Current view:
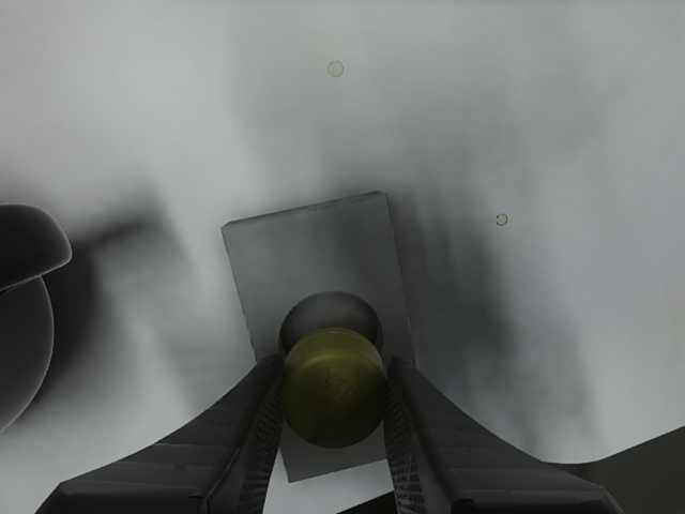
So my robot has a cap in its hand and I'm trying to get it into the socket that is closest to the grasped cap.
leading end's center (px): (333, 374)
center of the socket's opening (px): (331, 341)
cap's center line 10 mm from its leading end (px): (334, 390)
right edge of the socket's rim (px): (382, 331)
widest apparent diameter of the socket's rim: 105 px
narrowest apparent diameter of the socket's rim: 97 px
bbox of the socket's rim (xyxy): [278, 290, 383, 389]
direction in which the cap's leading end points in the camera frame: [-0.04, -0.18, 0.98]
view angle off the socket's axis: 24 deg
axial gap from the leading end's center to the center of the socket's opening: 6.7 mm
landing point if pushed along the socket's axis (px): (331, 364)
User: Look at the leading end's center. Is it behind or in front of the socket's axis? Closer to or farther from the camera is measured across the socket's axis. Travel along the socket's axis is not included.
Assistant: behind
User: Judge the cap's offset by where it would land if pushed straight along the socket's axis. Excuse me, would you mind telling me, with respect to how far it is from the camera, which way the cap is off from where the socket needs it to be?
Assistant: Too far from the camera
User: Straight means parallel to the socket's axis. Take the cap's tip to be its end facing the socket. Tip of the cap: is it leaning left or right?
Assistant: Right.
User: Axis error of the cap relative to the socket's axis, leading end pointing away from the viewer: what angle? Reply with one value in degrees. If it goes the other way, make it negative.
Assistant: 2
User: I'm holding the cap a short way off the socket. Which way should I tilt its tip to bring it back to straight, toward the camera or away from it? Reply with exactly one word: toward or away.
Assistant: toward
